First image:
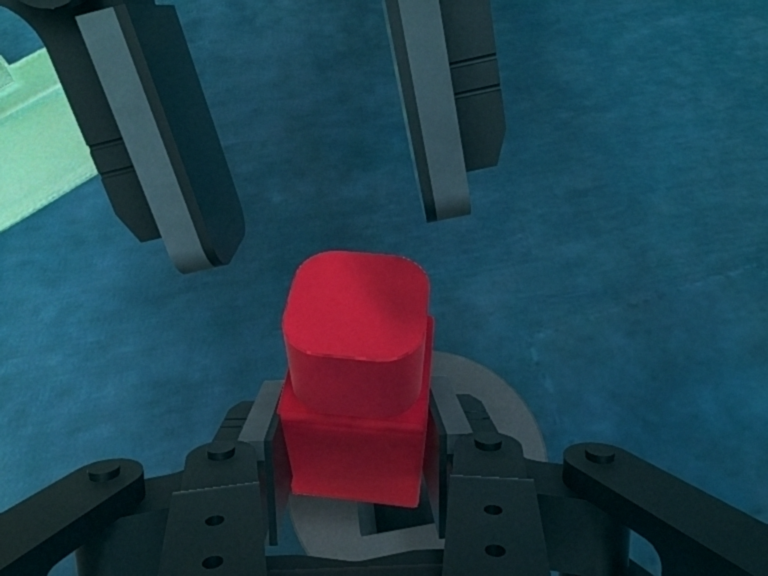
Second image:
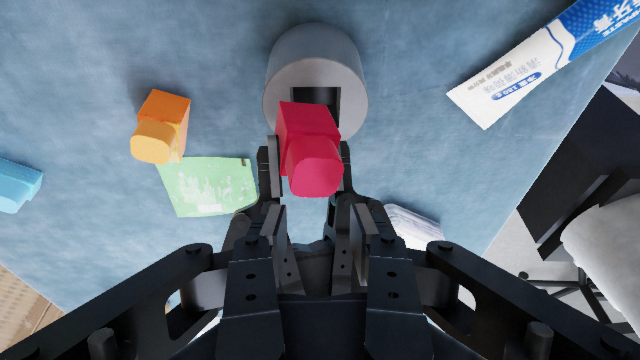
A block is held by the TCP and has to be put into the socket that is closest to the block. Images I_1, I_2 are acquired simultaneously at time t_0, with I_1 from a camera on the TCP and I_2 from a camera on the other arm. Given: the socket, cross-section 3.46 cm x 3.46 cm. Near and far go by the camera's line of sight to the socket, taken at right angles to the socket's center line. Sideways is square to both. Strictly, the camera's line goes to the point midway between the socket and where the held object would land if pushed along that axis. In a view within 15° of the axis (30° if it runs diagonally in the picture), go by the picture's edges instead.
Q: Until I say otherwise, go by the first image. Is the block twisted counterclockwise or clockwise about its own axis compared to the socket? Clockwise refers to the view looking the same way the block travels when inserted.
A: Clockwise
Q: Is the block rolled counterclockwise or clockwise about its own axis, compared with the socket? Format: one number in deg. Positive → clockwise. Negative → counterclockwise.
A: +13
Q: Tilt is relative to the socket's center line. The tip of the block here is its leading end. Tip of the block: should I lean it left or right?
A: Right.
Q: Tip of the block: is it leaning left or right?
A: Left.
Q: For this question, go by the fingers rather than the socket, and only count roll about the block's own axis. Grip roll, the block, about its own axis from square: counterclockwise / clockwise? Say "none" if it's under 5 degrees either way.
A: Clockwise
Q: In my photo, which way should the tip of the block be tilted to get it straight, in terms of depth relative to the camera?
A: Away from the camera
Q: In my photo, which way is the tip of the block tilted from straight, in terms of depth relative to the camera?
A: Toward the camera
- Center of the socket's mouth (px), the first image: (413, 464)
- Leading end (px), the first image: (362, 444)
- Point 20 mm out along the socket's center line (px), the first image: (402, 437)
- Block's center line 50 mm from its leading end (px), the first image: (358, 325)
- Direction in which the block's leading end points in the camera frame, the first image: [-0.01, 0.67, 0.74]
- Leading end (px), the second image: (299, 124)
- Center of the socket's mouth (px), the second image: (315, 108)
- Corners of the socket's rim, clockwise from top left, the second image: (289, 86), (341, 86), (338, 128), (292, 128)
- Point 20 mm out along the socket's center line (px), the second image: (315, 125)
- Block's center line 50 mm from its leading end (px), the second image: (314, 170)
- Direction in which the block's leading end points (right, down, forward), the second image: [-0.21, -0.63, 0.74]
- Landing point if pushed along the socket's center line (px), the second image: (300, 108)
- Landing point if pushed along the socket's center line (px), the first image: (375, 469)
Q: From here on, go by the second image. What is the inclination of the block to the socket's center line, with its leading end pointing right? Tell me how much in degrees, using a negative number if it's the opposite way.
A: -11
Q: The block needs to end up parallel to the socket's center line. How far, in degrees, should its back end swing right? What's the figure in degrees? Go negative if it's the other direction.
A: -11
